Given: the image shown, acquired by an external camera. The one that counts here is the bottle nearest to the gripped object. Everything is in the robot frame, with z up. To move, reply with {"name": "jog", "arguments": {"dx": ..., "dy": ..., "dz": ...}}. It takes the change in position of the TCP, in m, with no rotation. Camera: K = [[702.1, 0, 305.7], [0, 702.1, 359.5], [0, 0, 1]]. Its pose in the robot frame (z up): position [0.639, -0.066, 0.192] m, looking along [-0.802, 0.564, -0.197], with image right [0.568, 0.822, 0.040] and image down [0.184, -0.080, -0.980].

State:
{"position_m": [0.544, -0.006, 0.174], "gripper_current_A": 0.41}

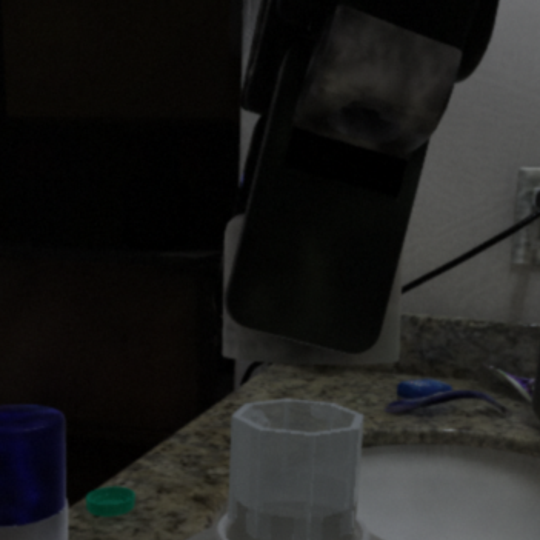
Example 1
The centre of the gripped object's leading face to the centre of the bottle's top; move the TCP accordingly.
{"name": "jog", "arguments": {"dx": -0.005, "dy": 0.002, "dz": -0.011}}

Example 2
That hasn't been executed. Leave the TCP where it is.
{"name": "jog", "arguments": {"dx": 0.000, "dy": 0.000, "dz": 0.000}}
